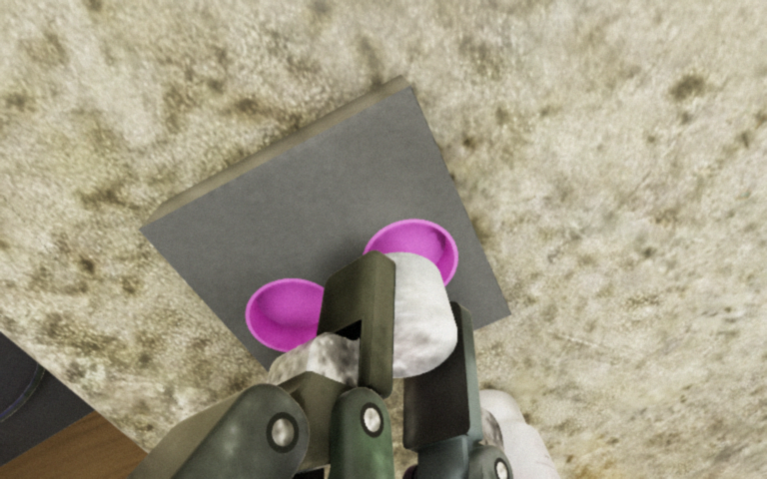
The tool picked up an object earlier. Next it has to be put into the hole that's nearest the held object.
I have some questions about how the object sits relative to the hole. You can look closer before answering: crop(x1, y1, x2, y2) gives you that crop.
crop(230, 140, 500, 410)
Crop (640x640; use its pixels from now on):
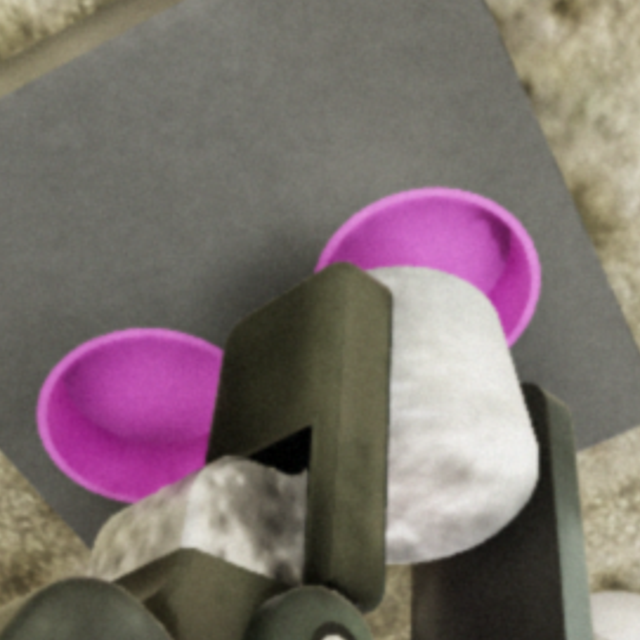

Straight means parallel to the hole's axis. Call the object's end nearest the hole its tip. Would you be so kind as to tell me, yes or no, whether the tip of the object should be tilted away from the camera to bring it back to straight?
Yes

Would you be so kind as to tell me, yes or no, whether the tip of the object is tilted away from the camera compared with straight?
No

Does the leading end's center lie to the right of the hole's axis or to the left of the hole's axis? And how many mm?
6.8 mm left

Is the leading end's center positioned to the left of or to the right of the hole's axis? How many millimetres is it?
6.8 mm left

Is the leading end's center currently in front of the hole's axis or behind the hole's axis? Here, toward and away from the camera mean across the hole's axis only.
in front

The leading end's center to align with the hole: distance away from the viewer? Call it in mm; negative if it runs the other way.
5.5
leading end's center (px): (389, 352)
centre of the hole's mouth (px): (426, 291)
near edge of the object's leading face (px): (366, 270)
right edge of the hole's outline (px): (530, 266)
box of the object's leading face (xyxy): [275, 266, 501, 426]
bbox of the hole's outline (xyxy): [320, 196, 531, 377]
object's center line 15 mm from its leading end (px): (406, 446)
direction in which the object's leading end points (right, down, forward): [-0.11, -0.63, 0.77]
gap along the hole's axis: 20.0 mm
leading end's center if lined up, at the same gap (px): (450, 373)
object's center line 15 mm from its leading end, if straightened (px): (405, 428)
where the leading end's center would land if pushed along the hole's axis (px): (373, 271)
